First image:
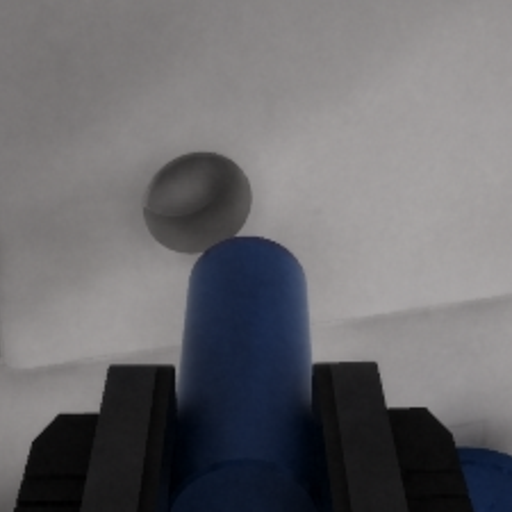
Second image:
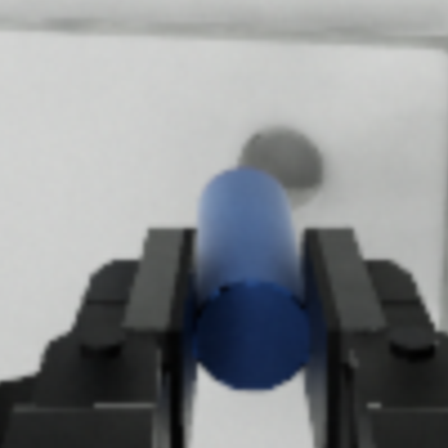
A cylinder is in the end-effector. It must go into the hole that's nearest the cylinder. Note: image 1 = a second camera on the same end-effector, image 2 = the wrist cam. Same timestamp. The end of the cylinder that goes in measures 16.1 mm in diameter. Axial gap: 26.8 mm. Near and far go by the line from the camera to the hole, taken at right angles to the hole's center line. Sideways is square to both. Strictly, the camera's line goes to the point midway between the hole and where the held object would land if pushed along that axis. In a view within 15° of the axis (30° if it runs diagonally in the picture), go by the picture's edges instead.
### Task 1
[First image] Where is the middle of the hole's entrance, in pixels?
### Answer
[198, 204]
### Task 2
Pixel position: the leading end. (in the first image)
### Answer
[247, 287]
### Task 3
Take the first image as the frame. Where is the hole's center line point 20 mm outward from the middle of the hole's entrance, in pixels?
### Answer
[232, 263]
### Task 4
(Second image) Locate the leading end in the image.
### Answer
[243, 210]
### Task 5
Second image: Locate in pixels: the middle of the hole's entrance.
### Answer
[280, 169]
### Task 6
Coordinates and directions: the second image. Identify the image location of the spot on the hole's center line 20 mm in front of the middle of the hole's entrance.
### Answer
[255, 200]
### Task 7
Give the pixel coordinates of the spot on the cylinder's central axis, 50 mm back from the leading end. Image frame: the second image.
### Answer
[247, 337]
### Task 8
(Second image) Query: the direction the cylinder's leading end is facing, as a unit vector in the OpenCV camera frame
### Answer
[0.03, -0.29, 0.96]
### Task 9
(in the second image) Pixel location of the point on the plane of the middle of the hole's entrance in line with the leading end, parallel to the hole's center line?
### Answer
[278, 168]
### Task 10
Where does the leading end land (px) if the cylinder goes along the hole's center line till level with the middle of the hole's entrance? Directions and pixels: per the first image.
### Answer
[200, 205]
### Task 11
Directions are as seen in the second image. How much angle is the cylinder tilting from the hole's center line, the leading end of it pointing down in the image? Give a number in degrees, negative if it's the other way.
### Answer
-1
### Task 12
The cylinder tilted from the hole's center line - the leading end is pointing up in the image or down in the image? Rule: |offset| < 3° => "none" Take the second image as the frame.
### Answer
none
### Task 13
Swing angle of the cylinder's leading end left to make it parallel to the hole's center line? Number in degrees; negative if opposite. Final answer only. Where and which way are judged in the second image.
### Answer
-15
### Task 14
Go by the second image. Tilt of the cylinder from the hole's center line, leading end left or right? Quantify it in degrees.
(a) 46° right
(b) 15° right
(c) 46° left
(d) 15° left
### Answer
d
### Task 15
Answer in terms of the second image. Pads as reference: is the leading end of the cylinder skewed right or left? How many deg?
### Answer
0°
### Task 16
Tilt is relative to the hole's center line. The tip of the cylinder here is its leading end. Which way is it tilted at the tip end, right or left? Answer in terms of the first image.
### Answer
right
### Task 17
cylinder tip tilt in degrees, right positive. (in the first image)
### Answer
13
